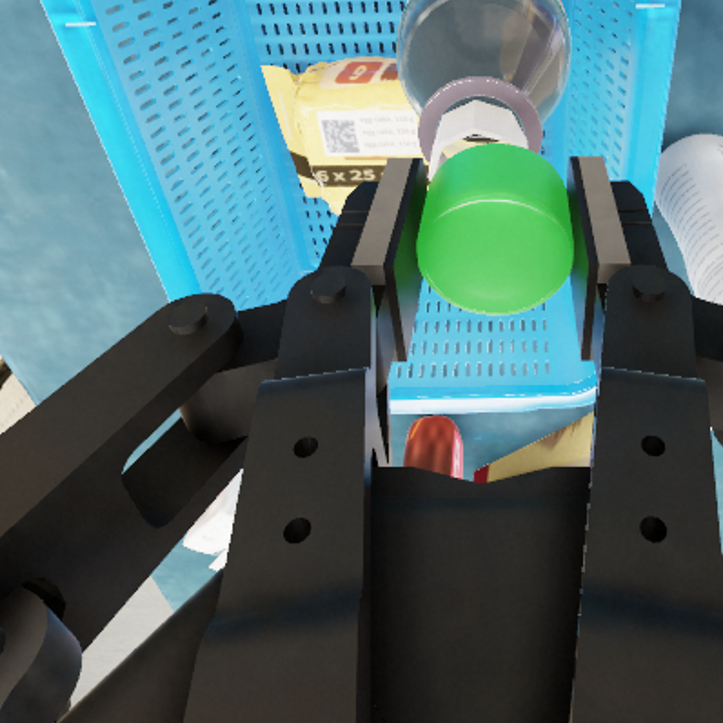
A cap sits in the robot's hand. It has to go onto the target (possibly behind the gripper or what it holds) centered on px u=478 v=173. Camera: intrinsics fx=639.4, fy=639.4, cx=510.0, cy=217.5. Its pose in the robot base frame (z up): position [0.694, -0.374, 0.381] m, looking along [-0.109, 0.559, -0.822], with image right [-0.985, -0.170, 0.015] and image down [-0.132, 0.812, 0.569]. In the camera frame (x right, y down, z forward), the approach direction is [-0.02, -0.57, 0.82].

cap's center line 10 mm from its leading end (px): [496, 233]
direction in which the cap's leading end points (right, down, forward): [0.01, -0.57, 0.82]
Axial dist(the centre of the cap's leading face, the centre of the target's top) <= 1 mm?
no
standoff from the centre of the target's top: 22.1 mm
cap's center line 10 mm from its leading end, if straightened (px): [497, 233]
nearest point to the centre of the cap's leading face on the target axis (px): [475, 225]
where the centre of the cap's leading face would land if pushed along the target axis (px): [497, 156]
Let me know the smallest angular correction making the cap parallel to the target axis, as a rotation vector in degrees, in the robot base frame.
[0, -1, 0]
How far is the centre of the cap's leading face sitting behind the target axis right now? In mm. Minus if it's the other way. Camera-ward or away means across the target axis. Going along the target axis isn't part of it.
-5.2
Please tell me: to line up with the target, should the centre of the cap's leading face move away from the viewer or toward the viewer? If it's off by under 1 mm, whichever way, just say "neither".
away
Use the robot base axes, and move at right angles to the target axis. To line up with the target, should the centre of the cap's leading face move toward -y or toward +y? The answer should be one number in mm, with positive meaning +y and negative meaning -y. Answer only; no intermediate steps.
5.7
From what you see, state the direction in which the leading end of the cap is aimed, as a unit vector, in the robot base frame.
[-0.02, 0.00, -1.00]
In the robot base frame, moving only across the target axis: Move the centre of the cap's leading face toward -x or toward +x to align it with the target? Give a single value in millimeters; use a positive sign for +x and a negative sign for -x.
3.9
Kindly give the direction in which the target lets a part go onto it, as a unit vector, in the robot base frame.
[0.00, 0.00, -1.00]
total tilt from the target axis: 1 degree
